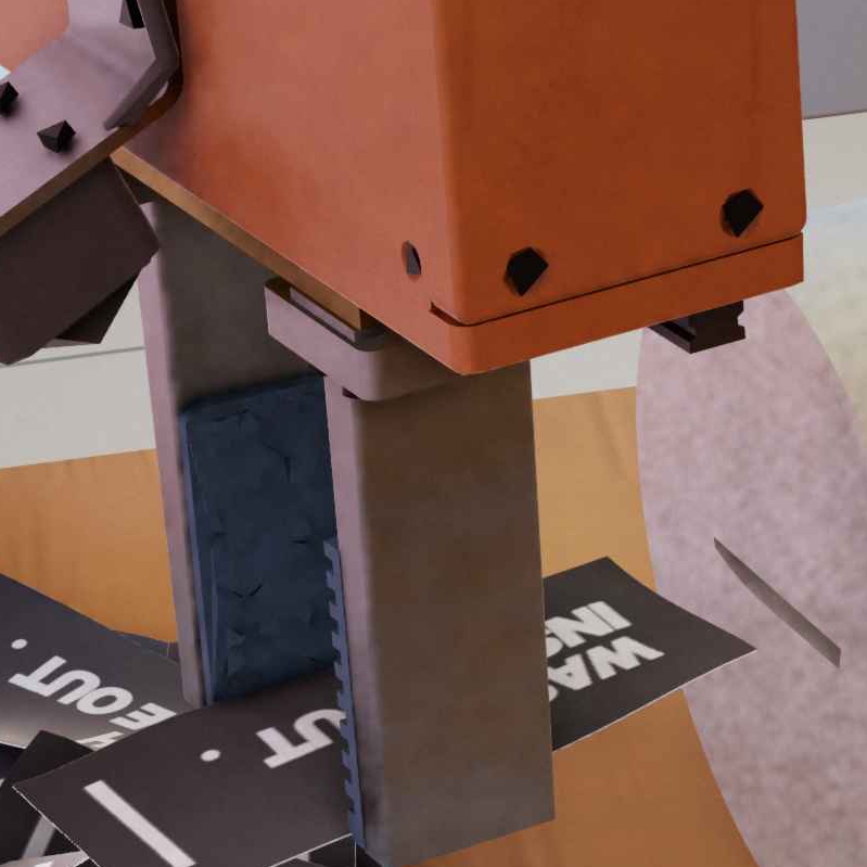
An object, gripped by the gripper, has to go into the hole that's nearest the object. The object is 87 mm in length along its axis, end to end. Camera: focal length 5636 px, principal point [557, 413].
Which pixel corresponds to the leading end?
[687, 606]
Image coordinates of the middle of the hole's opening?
[776, 604]
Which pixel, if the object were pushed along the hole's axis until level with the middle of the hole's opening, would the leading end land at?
[758, 588]
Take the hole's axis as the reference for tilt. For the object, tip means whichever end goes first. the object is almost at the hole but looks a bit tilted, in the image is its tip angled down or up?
its tip is angled up.
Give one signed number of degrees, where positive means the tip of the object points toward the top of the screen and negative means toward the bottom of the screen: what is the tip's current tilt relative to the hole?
7
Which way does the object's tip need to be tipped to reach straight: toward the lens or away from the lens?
Toward the lens, by 5°.
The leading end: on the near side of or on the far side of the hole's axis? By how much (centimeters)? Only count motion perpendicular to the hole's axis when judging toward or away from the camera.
far side, 0.56 cm
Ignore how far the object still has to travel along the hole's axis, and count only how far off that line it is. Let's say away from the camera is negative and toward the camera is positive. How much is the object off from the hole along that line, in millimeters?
-5.6 mm
